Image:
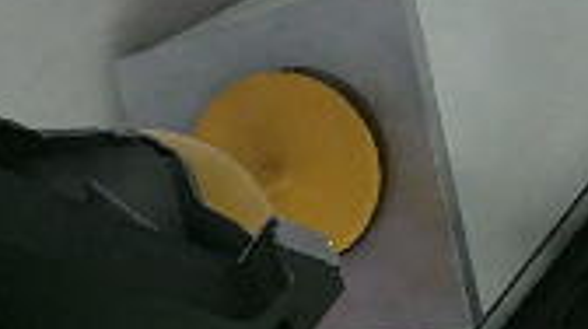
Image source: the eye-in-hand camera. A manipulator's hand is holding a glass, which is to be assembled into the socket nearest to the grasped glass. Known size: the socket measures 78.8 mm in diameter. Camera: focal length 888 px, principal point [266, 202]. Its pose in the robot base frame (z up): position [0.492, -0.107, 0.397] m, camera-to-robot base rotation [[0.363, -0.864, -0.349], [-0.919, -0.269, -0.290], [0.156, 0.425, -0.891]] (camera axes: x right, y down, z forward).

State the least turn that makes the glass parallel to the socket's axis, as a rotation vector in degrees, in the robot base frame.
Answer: [-11, 2, -2]

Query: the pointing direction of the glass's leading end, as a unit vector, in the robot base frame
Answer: [0.04, -0.51, -0.86]

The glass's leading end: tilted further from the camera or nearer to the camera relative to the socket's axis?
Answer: Further

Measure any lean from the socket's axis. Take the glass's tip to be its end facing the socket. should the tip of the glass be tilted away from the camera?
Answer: no

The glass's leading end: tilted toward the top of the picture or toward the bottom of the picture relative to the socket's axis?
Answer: Up

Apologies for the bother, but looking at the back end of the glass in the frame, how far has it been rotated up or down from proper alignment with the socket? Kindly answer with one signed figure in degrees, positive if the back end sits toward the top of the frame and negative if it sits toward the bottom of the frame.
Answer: -9.1°
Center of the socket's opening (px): [295, 166]
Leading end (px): [282, 170]
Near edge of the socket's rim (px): [387, 146]
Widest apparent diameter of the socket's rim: 200 px
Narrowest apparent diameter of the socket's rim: 175 px
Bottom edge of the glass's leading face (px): [309, 263]
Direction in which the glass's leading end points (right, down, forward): [0.35, -0.27, 0.90]
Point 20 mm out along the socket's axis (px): [271, 172]
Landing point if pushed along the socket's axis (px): [296, 167]
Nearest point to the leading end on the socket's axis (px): [282, 169]
